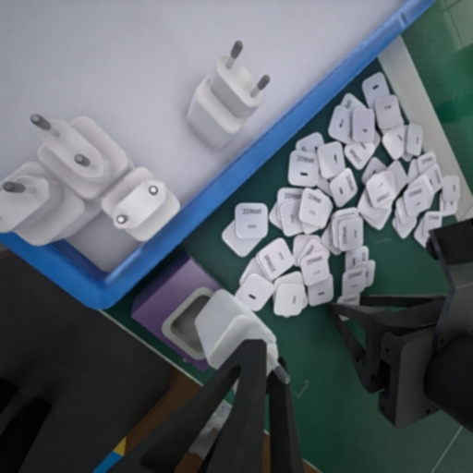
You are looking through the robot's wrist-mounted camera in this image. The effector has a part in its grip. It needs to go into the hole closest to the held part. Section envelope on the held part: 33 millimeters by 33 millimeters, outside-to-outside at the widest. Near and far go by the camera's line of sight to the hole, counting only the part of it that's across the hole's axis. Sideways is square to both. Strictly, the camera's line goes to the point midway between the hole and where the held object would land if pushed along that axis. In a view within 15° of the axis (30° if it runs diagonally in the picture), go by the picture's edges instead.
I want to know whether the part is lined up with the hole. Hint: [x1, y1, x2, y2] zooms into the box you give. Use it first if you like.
[80, 200, 310, 430]
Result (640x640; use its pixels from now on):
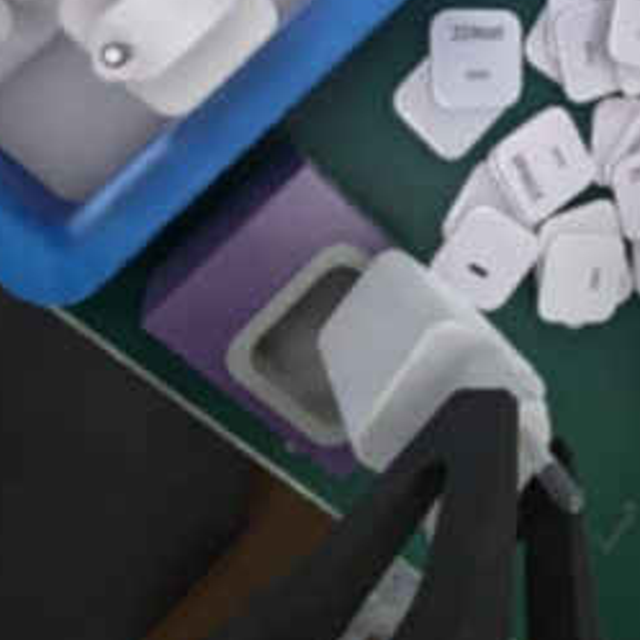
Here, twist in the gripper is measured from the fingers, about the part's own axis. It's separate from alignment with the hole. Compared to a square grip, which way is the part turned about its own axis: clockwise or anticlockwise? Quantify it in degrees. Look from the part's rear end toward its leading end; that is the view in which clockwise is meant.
Anticlockwise, 7 degrees
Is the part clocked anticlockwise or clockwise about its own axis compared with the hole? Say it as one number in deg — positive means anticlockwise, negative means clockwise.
8
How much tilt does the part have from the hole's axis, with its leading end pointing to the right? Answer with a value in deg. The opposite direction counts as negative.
0
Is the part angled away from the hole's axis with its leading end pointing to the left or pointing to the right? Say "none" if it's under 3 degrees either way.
none
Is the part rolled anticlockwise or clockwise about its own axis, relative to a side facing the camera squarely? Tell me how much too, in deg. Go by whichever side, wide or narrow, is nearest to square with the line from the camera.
Anticlockwise, 22 degrees
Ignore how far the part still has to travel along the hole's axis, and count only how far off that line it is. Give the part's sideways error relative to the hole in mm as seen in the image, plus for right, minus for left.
+16 mm
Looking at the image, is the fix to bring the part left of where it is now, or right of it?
The fix is to bring it left.
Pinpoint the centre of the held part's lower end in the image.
[395, 323]
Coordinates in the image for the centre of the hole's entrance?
[337, 346]
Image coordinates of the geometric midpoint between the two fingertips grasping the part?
[514, 416]
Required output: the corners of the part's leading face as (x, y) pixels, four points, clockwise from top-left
[386, 240], [476, 303], [404, 404], [307, 346]
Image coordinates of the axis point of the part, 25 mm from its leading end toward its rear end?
[425, 371]
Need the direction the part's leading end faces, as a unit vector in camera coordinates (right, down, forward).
[-0.33, -0.12, 0.94]
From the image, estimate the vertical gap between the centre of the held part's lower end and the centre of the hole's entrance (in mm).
2 mm
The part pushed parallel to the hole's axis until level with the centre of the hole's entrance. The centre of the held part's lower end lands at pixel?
[393, 320]
